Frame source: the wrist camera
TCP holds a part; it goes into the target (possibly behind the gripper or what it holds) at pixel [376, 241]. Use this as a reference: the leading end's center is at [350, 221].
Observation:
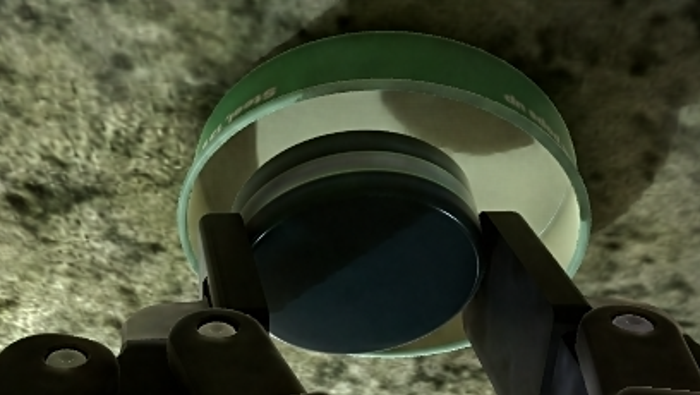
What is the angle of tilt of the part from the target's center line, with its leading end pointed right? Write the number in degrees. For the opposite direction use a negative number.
-8

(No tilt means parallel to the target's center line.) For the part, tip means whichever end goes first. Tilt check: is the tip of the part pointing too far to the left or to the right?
left

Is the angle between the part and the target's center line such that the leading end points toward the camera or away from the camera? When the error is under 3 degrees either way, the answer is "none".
none

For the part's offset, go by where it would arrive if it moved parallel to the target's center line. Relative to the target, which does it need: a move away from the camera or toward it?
away

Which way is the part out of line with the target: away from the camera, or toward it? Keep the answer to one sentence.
It is out of line toward the camera.
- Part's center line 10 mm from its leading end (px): [356, 266]
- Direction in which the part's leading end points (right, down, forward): [-0.01, -0.77, 0.64]
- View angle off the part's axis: 46 degrees
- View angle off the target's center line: 48 degrees
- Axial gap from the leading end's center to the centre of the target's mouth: 8.6 mm
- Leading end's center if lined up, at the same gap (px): [375, 278]
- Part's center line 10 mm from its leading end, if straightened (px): [347, 267]
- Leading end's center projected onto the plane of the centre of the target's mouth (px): [352, 184]
